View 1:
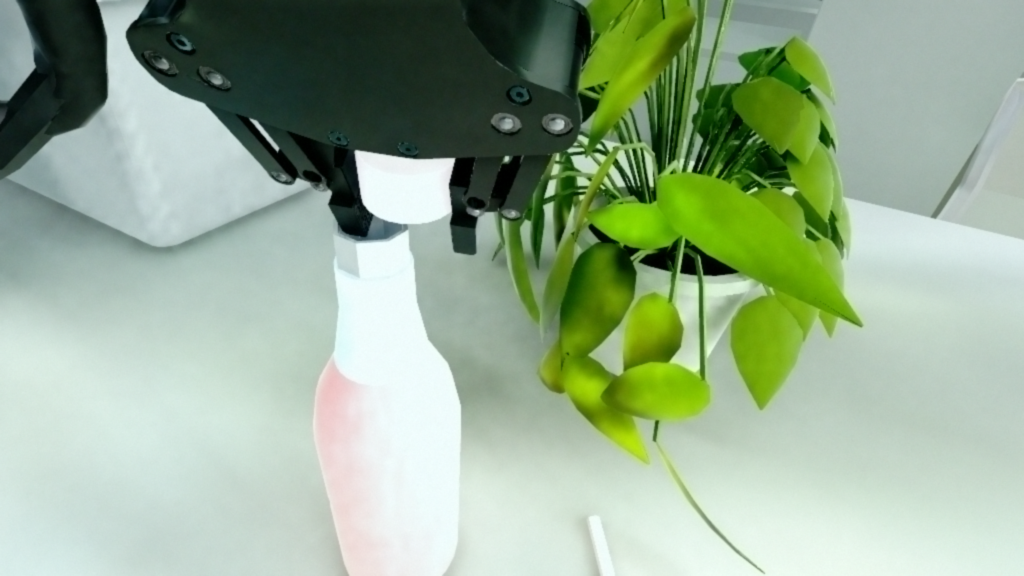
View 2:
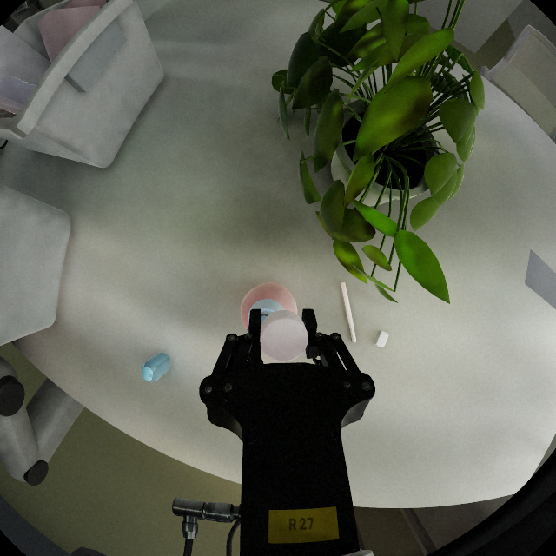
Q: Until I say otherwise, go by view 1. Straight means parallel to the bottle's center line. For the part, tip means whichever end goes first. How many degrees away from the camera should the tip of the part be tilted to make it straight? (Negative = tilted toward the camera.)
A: -10.5°

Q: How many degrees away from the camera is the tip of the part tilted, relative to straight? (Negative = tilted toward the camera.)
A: 10.5°

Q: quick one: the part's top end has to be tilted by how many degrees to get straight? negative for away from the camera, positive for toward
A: -10.5°

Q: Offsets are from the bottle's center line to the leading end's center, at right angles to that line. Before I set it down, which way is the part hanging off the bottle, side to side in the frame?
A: Right

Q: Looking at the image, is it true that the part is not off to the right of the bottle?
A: No

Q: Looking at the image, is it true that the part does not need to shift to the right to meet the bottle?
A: Yes
